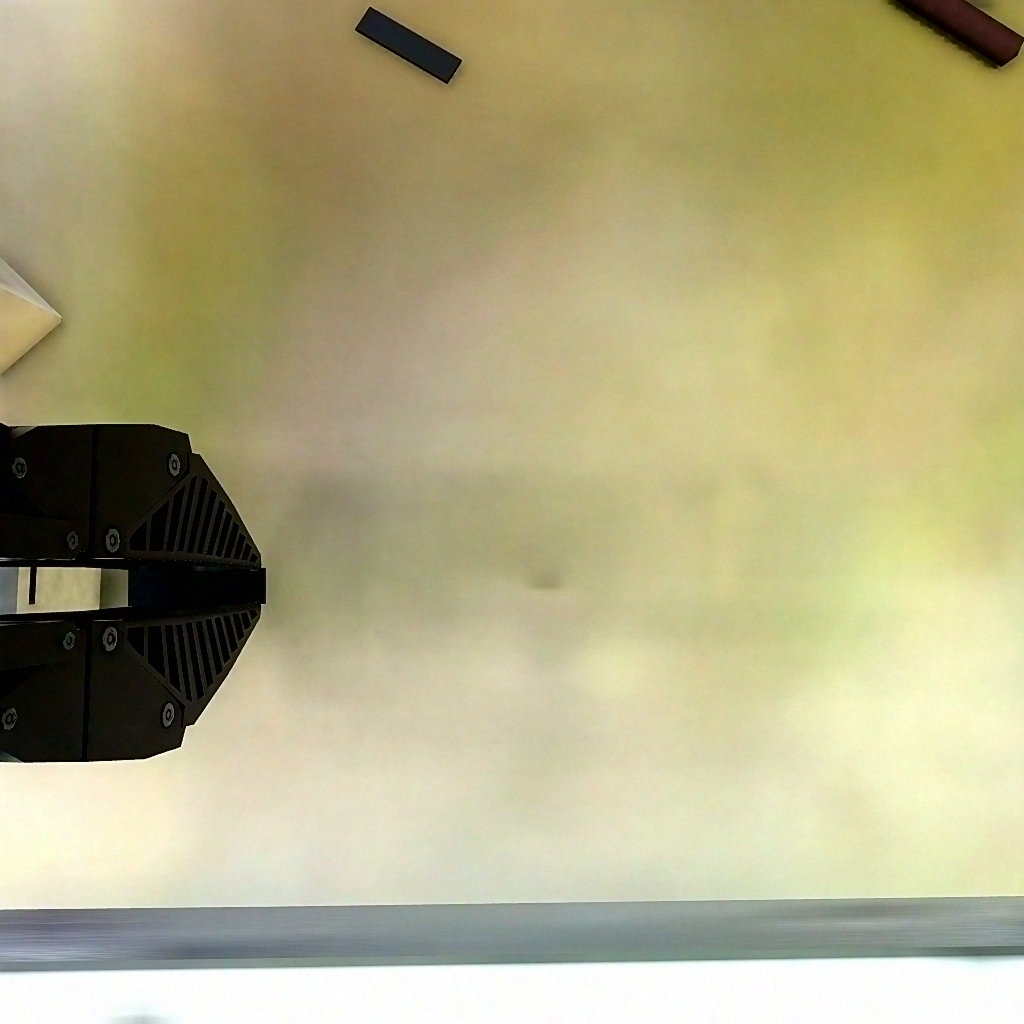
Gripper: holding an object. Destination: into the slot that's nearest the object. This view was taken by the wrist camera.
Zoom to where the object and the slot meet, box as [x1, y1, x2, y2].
[0, 410, 360, 770]
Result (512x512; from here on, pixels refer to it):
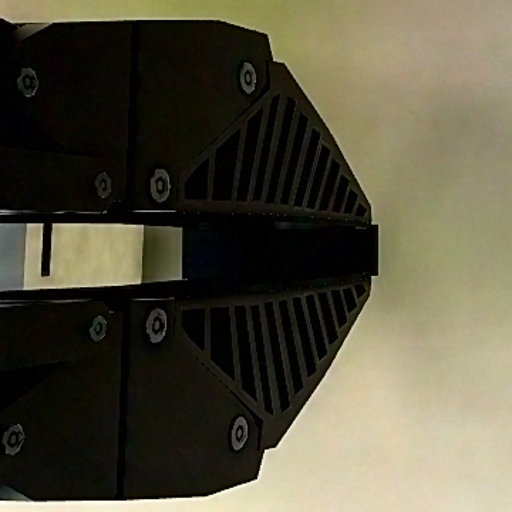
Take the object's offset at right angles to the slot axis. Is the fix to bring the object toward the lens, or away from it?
Away from the lens, 3.8 mm.
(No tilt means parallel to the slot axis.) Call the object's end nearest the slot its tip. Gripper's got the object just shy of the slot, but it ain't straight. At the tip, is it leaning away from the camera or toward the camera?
Away
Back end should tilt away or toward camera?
away
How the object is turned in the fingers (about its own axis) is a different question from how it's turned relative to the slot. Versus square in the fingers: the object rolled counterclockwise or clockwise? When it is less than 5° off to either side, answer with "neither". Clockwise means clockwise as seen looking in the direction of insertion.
neither
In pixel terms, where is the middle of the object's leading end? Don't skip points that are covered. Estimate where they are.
(183,253)
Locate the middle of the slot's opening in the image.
(46,244)
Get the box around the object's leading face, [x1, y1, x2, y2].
[181, 227, 186, 279]
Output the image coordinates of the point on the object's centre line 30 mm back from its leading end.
(336,250)
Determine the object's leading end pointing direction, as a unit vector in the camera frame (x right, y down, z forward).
[-1.00, 0.02, 0.03]
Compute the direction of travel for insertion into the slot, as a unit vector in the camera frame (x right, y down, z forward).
[-1.00, 0.00, -0.03]
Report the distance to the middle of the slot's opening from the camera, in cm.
24.8 cm
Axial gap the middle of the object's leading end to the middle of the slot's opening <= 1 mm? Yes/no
No
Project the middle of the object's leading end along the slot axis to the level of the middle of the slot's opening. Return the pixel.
(34,253)
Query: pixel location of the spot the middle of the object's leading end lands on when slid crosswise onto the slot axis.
(193,243)
